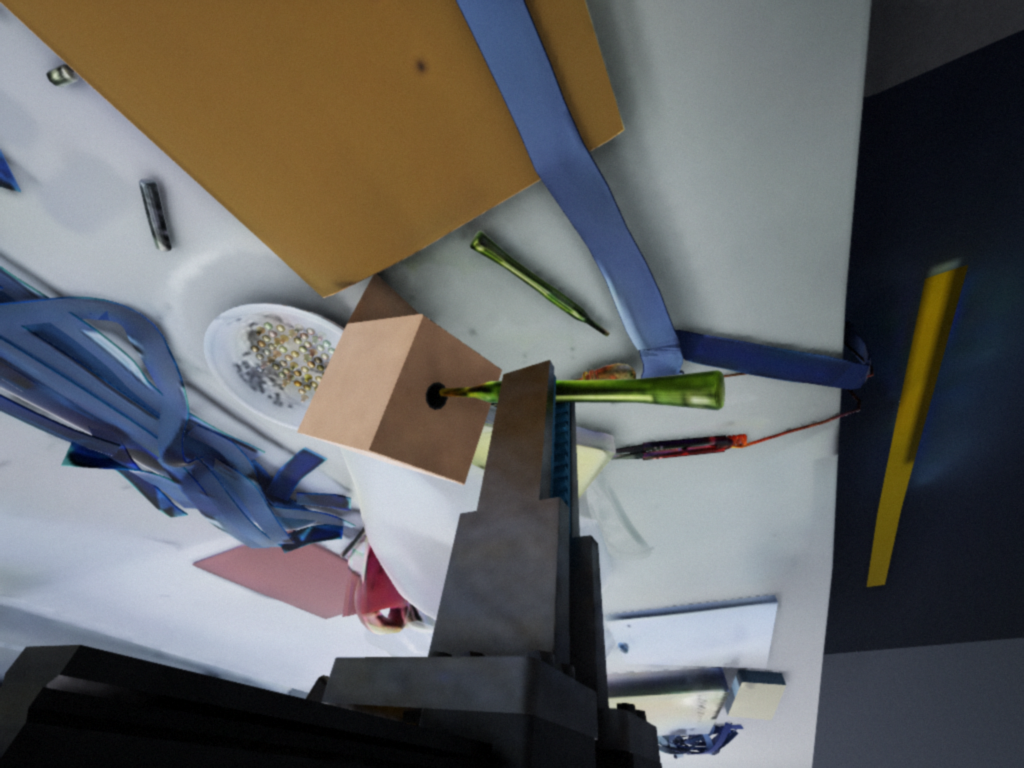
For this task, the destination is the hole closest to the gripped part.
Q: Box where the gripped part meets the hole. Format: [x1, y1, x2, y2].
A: [430, 350, 530, 450]
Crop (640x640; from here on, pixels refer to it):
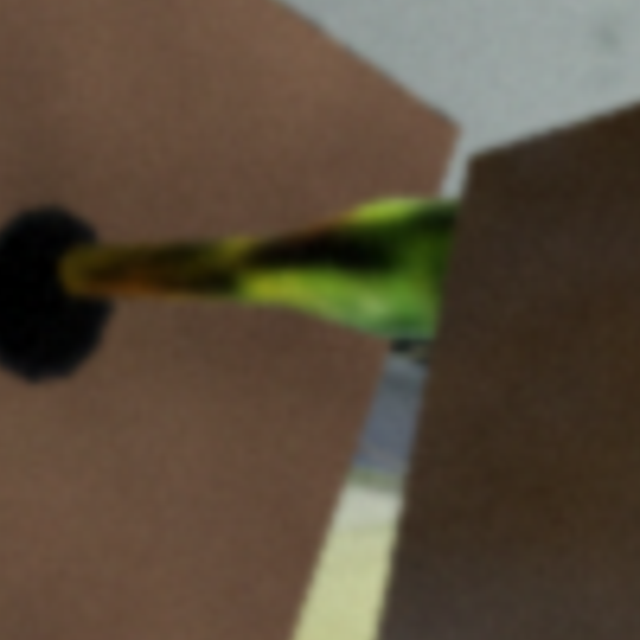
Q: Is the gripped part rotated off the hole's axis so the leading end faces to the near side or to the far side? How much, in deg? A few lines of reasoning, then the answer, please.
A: If it were straight, the gripped part would be seen about 39° from end-on
It's seen about 45° from end-on
Its tail end leans 45 - 39 = 6° to the far side, so its leading end points to the near side
Answer: 6° to the near side
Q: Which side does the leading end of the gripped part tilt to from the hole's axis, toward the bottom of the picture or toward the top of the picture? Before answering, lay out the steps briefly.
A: Leading end at [78, 270]
20 mm back along its center line: [324, 268]
If it were straight, that would be at [299, 286]
The difference has a component of 20.4 px toward the top of the picture
At about 17.32 px/mm, that's 20.4 / 17.32 = 1.2 mm
Its tail end leans asin(1.2 / 20) = 3° that way, so its leading end points toward the bottom of the picture
Answer: Down
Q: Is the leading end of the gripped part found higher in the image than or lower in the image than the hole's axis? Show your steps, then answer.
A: Leading end at [78, 270], hole at [44, 294]
Gap along the axis ≈ 2.7 mm
Pushed straight in, it lands at [50, 269]
Its miss has a component of 26.0 px toward the top of the picture
Scale that way ≈ 15.87 px/mm
Offset = 26.0 / 15.87 = 1.6 mm
Answer: Higher
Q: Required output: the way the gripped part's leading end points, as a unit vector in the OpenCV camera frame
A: [-0.81, 0.02, 0.58]
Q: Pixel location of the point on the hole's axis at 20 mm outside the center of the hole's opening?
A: [260, 312]
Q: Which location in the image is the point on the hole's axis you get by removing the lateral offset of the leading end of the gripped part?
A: [72, 296]
